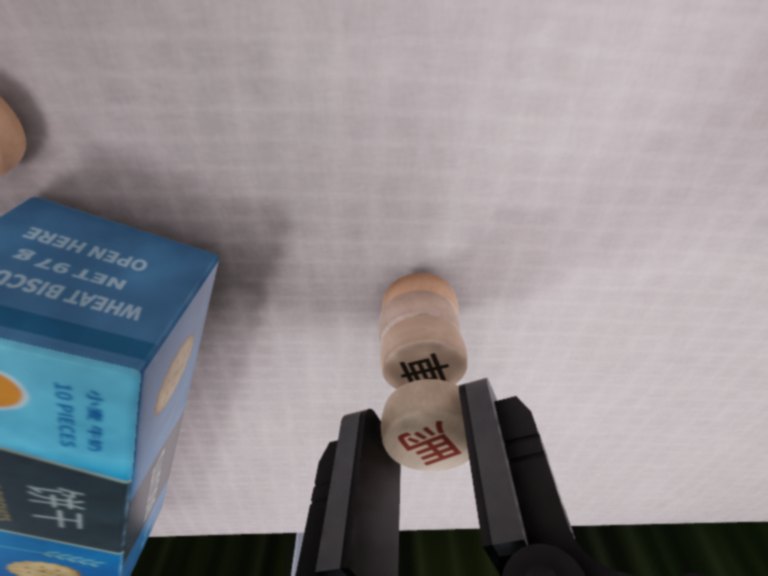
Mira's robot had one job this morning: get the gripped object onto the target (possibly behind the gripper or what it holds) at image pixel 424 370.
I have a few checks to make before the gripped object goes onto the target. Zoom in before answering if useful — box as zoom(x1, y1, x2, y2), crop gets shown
zoom(340, 300, 520, 480)
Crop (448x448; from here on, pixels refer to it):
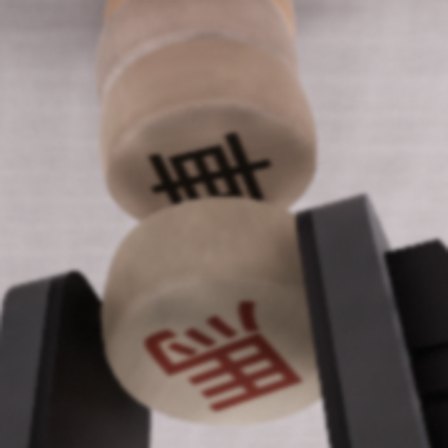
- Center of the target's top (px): (210, 176)
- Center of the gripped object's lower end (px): (222, 273)
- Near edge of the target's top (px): (202, 104)
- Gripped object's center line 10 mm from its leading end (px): (227, 354)
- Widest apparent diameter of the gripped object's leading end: 230 px
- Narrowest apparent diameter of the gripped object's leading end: 154 px
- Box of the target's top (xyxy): [103, 104, 318, 239]
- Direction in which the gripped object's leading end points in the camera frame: [0.05, -0.55, 0.83]
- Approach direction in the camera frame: [-0.02, -0.65, 0.76]
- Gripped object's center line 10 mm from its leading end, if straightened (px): (233, 361)
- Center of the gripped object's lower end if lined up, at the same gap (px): (220, 259)
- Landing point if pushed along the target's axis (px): (212, 190)
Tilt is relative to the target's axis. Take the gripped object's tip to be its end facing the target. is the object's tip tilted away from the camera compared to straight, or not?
yes
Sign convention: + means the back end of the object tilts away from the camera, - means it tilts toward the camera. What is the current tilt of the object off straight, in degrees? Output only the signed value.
-7.7
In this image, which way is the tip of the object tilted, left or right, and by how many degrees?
Right, 3.0 degrees
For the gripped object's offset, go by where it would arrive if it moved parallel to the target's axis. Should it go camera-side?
Yes.
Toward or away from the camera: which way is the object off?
Away from the camera
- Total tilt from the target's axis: 8.2°
